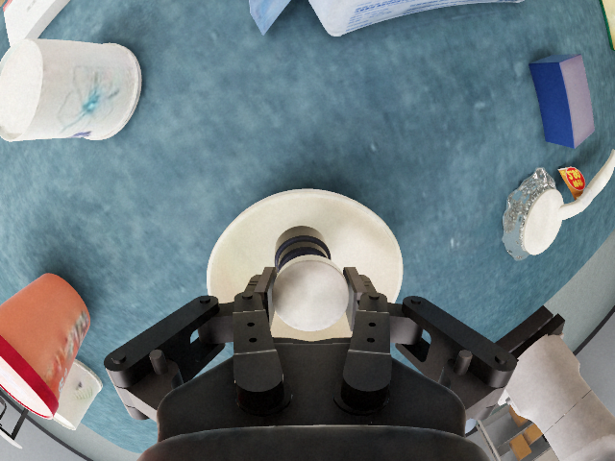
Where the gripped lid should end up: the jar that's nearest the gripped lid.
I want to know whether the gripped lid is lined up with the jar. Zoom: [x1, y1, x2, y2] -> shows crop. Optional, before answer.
[220, 210, 370, 360]
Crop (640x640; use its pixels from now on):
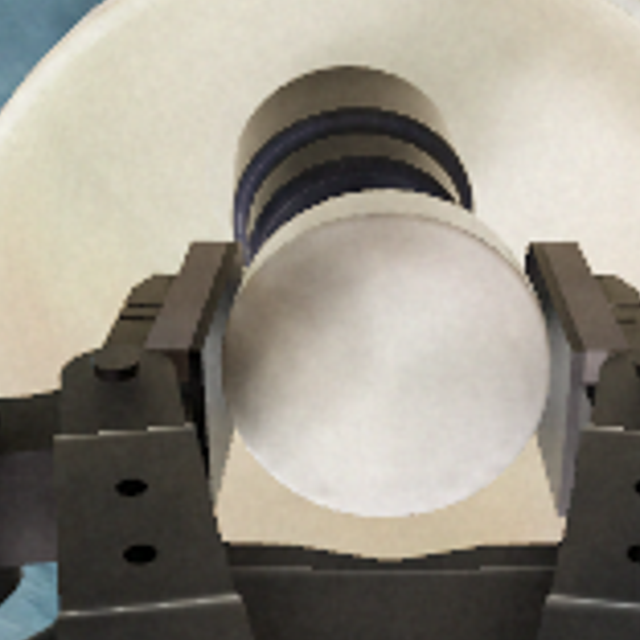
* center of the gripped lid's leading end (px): (385, 338)
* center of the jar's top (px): (361, 261)
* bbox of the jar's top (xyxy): [249, 164, 468, 349]
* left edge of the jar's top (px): (251, 280)
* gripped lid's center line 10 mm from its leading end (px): (386, 367)
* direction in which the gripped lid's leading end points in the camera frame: [0.00, -0.14, 0.99]
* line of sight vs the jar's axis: 33°
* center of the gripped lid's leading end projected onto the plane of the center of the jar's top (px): (365, 228)
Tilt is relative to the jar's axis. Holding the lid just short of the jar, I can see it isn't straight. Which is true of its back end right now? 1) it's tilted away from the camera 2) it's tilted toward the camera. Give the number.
2
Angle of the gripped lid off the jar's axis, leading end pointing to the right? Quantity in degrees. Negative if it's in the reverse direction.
+3
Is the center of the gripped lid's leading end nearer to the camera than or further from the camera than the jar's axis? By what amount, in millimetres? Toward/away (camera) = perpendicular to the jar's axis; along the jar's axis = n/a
nearer, 5.8 mm
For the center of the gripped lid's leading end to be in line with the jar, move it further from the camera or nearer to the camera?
further
